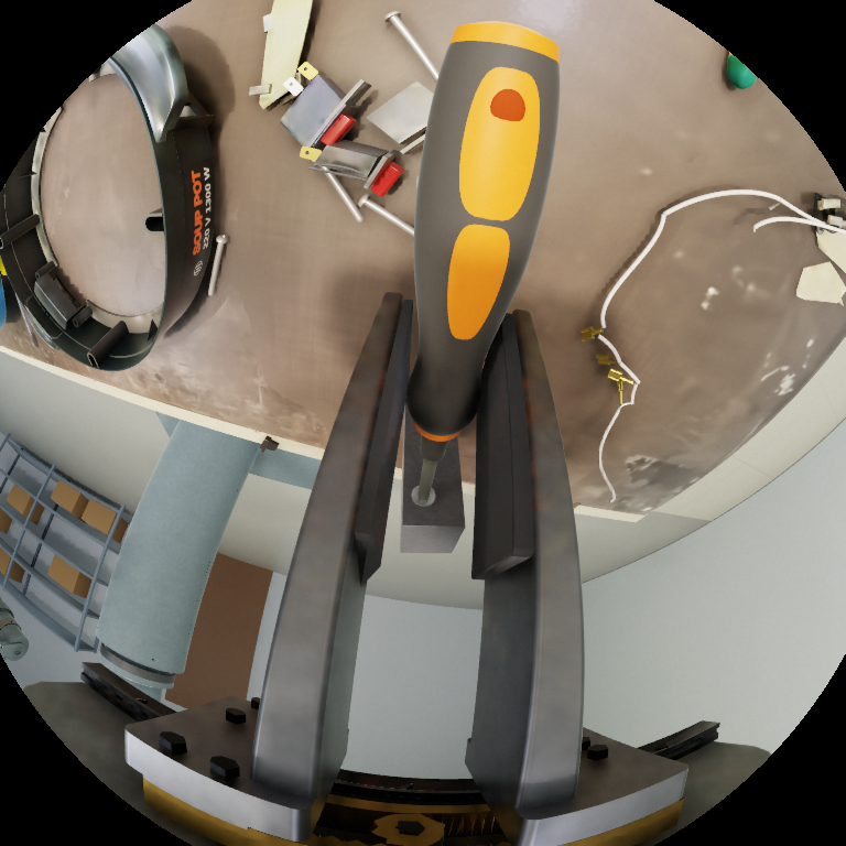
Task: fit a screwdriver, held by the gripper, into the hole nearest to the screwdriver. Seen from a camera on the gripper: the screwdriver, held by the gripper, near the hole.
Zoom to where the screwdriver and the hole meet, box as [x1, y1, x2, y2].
[360, 440, 480, 560]
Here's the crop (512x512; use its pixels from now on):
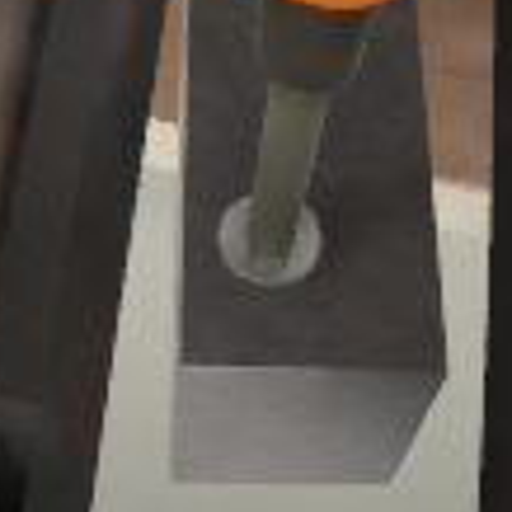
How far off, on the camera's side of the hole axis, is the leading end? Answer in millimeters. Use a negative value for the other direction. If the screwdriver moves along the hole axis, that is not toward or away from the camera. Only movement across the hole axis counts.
3.5
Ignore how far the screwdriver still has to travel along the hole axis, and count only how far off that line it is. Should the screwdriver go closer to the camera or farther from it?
Farther
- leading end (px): (264, 265)
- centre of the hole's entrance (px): (270, 238)
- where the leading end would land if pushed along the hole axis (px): (264, 266)
